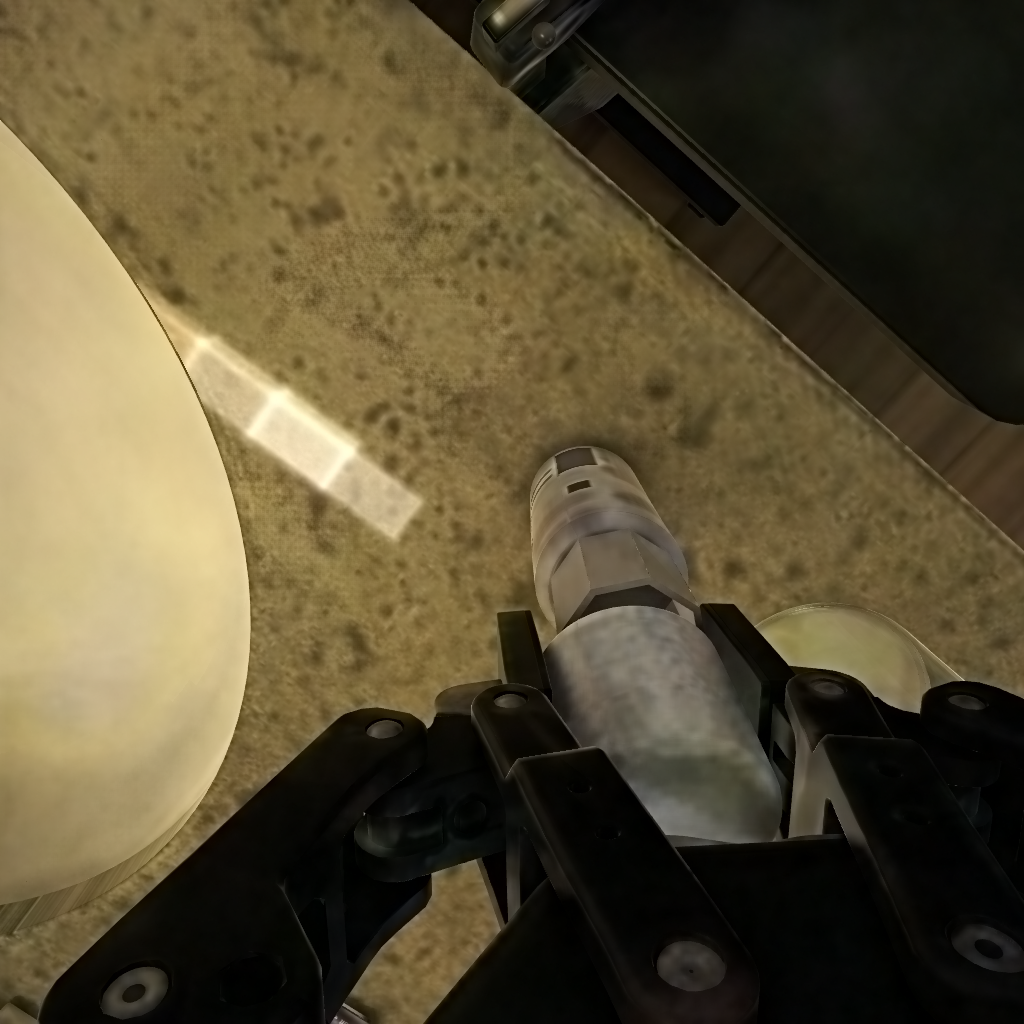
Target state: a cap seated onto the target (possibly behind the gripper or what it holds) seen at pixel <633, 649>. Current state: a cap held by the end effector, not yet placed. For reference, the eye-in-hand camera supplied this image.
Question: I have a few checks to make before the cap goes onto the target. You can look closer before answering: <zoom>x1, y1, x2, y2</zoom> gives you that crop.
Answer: <zoom>520, 460, 890, 830</zoom>
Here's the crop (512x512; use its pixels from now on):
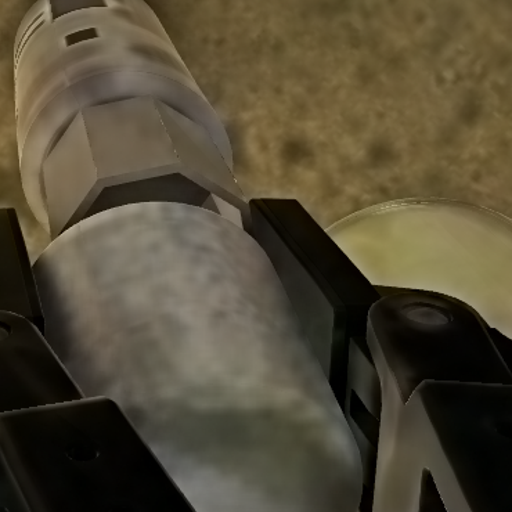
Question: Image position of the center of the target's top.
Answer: x=157, y=261
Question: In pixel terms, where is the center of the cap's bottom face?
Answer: x=145, y=301
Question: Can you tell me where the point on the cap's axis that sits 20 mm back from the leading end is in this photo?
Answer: x=175, y=403
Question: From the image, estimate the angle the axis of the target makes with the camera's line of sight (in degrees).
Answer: 26°
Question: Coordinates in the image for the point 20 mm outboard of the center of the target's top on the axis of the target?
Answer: x=179, y=330
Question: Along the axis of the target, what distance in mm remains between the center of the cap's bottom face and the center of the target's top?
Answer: 6 mm
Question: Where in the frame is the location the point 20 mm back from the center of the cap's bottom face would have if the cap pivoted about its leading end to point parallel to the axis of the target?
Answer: x=166, y=378
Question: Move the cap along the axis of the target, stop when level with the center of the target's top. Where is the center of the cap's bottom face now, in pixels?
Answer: x=140, y=282
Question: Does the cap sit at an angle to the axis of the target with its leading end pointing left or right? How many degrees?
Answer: 0°
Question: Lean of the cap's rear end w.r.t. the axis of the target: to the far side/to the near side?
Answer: far side
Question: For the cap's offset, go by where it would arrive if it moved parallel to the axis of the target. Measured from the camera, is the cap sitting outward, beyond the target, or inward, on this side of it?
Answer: Outward
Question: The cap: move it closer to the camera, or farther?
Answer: Closer
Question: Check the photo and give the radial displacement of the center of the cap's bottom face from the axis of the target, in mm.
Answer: 4 mm
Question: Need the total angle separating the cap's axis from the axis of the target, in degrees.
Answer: 11°
